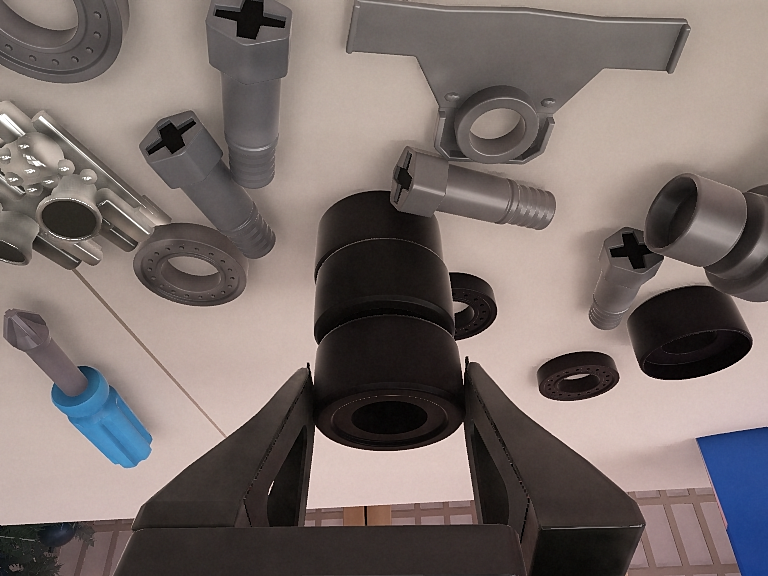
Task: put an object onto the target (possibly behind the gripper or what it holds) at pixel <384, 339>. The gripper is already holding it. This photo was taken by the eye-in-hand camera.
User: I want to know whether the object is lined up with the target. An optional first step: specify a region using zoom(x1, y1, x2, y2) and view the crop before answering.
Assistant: zoom(300, 290, 550, 540)
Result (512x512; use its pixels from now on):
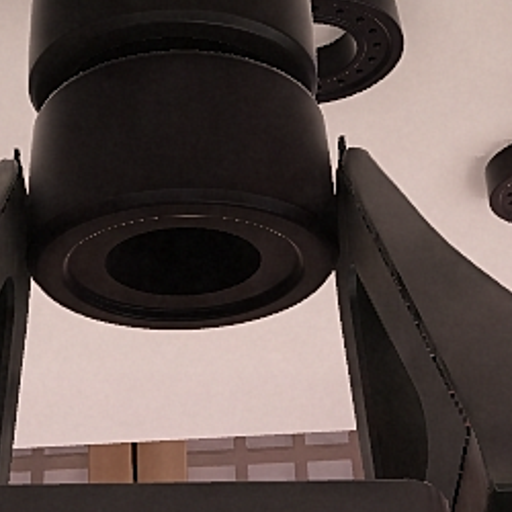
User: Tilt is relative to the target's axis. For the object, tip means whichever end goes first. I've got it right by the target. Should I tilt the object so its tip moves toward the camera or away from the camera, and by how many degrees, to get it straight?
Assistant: Tip toward the camera, 1.8°
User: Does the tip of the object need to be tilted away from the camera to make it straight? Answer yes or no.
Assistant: no
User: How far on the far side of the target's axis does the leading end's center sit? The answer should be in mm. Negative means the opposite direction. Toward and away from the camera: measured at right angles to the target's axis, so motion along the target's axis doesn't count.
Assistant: +4
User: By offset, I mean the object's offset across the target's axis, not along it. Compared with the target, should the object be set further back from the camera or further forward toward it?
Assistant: Further forward
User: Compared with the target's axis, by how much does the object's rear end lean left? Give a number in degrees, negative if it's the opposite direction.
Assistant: 0.0
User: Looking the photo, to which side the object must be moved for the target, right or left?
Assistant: Left
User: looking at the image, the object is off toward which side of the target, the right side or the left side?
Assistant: the right side
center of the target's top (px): [172, 101]
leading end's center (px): [178, 132]
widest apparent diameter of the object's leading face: 291 px
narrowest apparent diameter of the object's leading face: 154 px
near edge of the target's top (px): [170, 17]
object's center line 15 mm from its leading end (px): [181, 220]
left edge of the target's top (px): [29, 104]
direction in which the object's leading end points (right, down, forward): [-0.02, -0.78, 0.62]
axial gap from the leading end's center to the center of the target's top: 3 mm
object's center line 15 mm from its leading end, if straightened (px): [181, 221]
